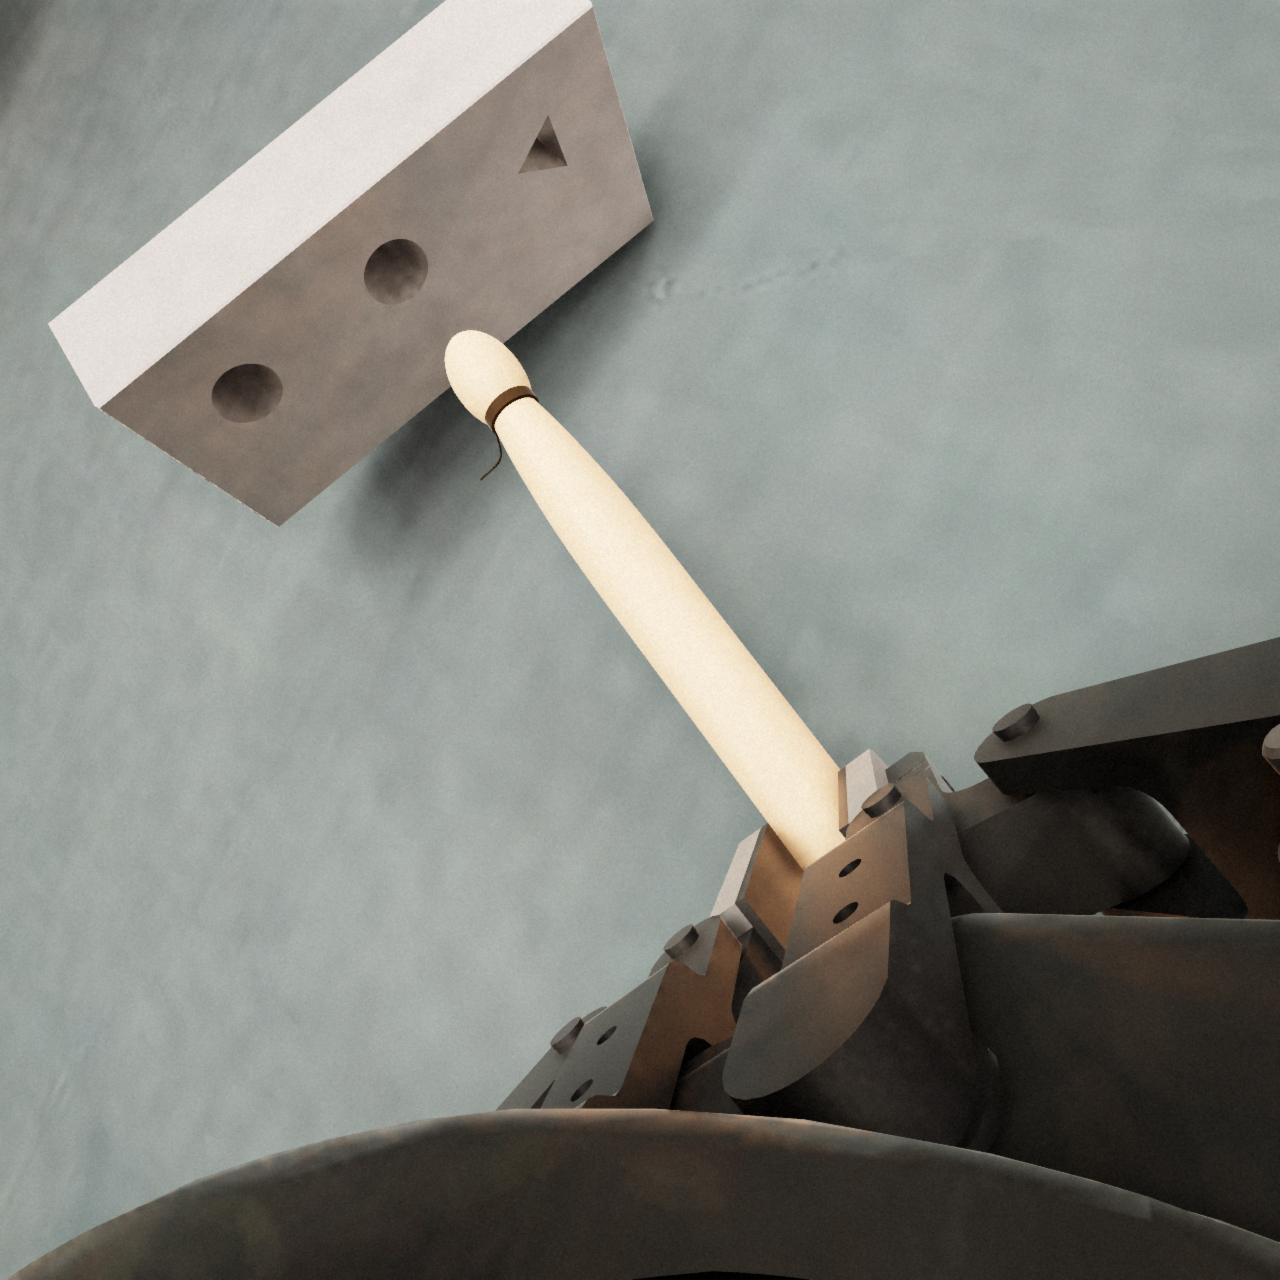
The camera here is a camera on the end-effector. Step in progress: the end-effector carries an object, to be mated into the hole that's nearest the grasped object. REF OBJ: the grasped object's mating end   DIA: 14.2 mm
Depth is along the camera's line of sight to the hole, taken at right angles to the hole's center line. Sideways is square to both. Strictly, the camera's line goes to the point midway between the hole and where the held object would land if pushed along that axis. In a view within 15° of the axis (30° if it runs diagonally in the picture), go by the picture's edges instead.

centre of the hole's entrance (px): (396, 272)
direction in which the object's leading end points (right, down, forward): [-0.58, -0.78, 0.22]
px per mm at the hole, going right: 4.5
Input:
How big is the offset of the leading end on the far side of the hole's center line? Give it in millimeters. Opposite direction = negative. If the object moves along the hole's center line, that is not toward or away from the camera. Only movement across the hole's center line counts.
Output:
-2
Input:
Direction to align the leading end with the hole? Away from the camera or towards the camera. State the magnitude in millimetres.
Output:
away, 2 mm
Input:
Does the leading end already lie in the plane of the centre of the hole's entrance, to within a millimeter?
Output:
no
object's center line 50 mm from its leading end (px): (595, 521)
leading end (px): (457, 339)
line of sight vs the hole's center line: 40 degrees
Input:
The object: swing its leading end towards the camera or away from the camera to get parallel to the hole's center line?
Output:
away
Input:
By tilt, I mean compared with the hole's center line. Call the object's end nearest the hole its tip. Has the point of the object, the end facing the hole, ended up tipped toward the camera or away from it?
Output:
Toward the camera
